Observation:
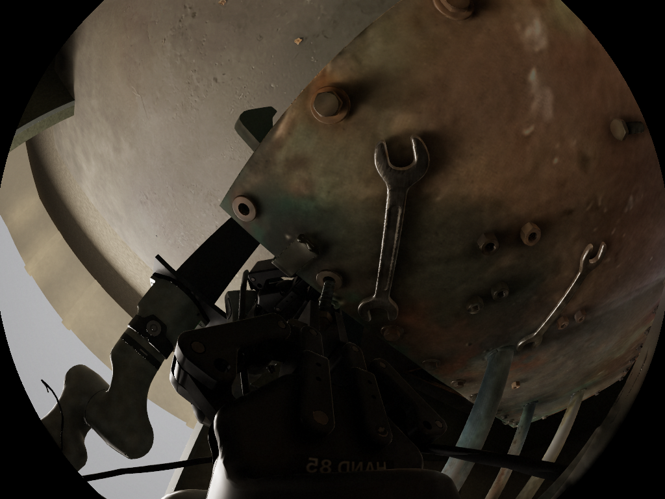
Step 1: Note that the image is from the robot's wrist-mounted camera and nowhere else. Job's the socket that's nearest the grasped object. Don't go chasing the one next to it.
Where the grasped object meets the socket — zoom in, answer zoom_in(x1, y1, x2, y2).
zoom_in(290, 240, 390, 340)
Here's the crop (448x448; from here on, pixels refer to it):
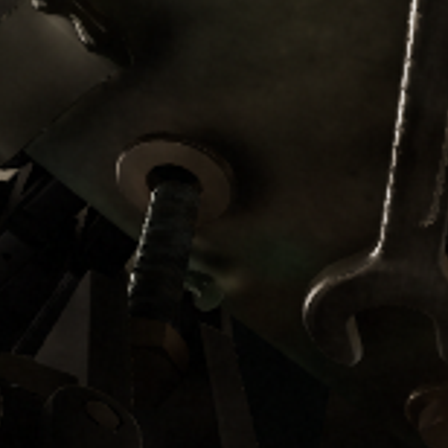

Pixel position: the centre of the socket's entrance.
(174, 185)

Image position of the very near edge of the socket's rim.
(181, 165)

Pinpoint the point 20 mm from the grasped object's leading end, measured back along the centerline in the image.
(161, 267)

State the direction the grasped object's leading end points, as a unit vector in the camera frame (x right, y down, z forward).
[0.12, -0.48, 0.87]

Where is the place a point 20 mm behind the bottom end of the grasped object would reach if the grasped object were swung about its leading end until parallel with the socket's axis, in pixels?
(149, 276)

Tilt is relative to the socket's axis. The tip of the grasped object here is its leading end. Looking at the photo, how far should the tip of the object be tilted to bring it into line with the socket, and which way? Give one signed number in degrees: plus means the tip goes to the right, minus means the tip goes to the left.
4°

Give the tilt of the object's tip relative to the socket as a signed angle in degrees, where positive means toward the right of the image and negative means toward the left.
-4°

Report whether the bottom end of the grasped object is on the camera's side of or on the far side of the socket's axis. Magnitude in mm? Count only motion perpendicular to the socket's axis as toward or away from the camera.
1.9 mm to the camera's side

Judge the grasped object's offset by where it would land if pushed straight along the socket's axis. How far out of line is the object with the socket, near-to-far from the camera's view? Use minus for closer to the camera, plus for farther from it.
-1.9 mm

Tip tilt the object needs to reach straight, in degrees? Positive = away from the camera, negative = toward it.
-9°

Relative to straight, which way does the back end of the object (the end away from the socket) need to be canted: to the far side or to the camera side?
Far side
